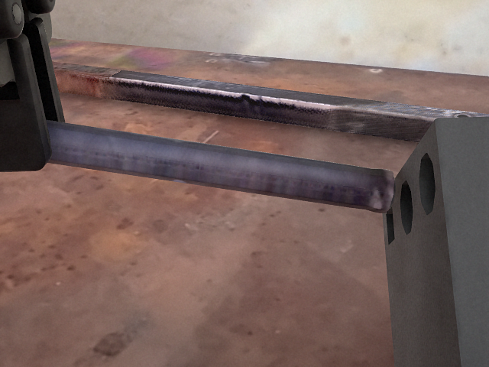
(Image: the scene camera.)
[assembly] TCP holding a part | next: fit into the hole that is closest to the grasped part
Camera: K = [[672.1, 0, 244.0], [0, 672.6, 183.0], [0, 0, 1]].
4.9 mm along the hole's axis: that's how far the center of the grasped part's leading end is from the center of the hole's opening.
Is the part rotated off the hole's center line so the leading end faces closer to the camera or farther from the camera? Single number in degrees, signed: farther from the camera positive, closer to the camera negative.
1
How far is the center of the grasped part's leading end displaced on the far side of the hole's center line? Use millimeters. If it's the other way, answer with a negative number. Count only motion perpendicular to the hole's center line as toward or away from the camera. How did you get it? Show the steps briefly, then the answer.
Leading end at (392, 192), hole at (406, 207)
Gap along the axis ≈ 4.9 mm
Pushed straight in, it lands at (408, 192)
Its miss has a component of 3.1 px closer to the camera
Scale that way ≈ 0.77 px/mm
Offset = 3.1 / 0.77 = 4.0 mm
=> -4.0
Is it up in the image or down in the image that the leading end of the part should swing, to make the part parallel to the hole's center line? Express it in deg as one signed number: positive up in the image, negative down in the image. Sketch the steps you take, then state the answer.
Leading end at (392, 192)
50 mm back along its center line: (223, 167)
If it were straight, that would be at (222, 196)
The difference has a component of 28.9 px up in the image
At about 3.4 px/mm, that's 28.9 / 3.4 = 8.5 mm
Its rear end leans asin(8.5 / 50) = 10° that way, so its leading end points down in the image
=> 10
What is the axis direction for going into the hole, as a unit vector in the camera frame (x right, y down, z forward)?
[1.00, -0.03, -0.01]
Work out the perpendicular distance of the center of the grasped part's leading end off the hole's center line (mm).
6.1 mm
